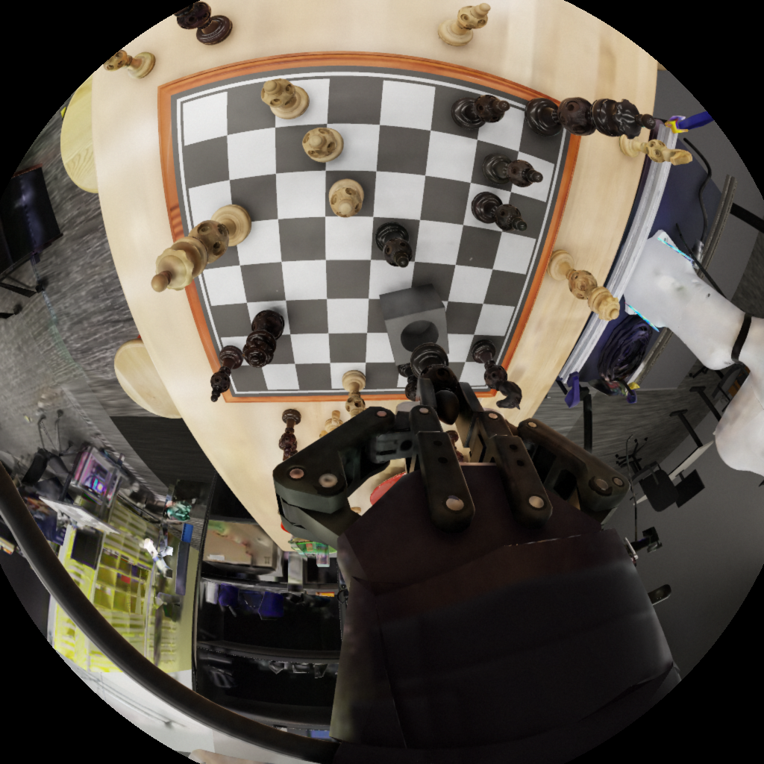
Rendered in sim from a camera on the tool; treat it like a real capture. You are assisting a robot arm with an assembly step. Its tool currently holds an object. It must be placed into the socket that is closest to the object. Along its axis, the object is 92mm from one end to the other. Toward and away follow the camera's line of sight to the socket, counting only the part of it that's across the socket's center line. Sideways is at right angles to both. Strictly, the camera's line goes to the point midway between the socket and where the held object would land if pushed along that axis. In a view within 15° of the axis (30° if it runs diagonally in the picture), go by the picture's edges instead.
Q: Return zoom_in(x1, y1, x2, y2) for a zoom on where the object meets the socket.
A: zoom_in(280, 270, 500, 490)
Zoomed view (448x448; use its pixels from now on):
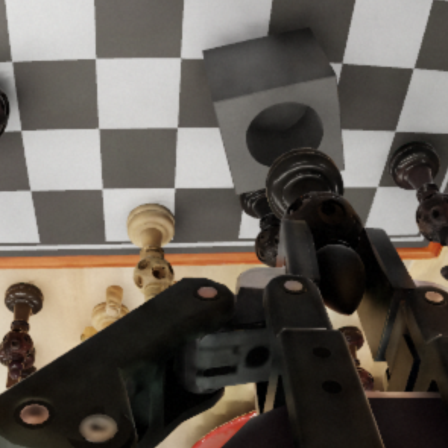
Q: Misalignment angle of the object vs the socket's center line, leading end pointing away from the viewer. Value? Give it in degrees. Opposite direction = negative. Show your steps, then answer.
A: Leading end at x=302, y=183
50 mm back along its center line: x=321, y=241
If it were straight, that would be at x=334, y=282
The difference has a component of 35.2 px toward the viewer
At about 2.03 px/mm, that's 35.2 / 2.03 = 17.3 mm
Its back end leans asin(17.3 / 50) = 20° that way, so its leading end points away from the viewer
Answer: 20
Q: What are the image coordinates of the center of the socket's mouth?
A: x=285, y=136
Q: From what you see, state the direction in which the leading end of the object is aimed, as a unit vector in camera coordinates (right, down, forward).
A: [0.02, -0.42, 0.91]
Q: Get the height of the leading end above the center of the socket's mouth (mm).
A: 31.6 mm
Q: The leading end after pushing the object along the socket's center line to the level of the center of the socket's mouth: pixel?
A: x=285, y=135
